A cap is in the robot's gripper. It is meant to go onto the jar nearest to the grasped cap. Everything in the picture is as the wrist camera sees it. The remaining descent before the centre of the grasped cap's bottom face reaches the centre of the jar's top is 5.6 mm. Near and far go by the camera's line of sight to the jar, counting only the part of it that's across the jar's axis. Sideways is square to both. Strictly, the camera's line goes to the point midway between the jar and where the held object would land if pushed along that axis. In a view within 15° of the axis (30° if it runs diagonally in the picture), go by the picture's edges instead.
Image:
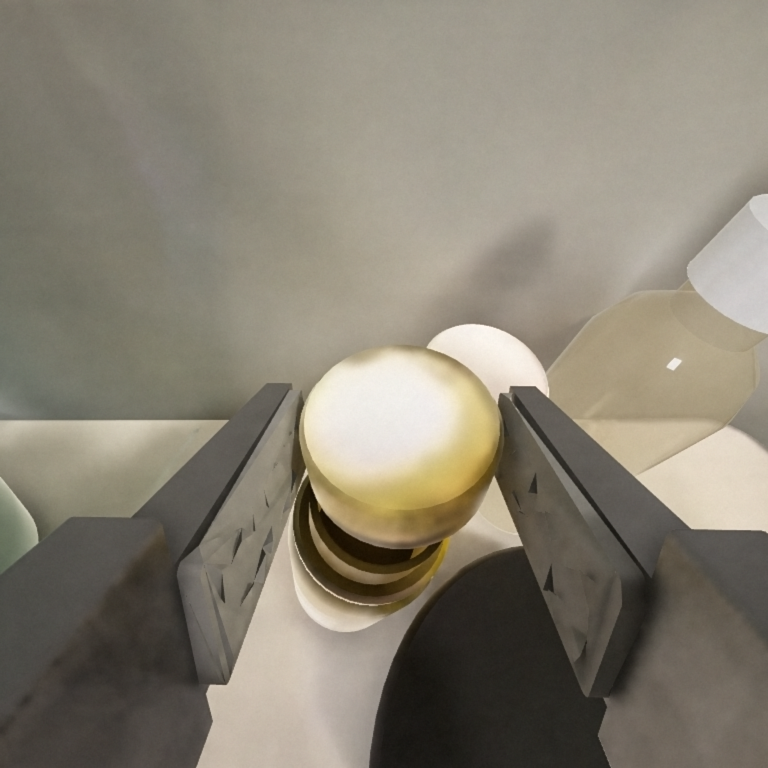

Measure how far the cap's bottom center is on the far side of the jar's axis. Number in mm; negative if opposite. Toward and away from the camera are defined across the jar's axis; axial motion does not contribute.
5.4
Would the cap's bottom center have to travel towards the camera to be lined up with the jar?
yes
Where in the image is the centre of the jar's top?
(382, 495)
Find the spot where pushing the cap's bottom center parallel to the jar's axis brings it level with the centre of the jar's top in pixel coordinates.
(393, 471)
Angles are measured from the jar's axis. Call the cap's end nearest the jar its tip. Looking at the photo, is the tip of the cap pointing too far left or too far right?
It's pointing too far right.
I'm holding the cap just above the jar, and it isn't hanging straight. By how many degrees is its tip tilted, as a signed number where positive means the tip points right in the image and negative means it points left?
10°
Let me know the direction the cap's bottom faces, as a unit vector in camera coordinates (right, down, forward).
[0.00, 0.62, 0.79]
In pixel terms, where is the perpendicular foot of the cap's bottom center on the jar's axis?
(387, 485)
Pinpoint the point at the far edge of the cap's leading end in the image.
(428, 394)
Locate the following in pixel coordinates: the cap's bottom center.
(399, 459)
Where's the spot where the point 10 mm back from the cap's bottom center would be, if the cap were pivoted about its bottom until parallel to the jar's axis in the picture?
(410, 433)
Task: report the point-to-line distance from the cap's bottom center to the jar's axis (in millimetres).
5.4
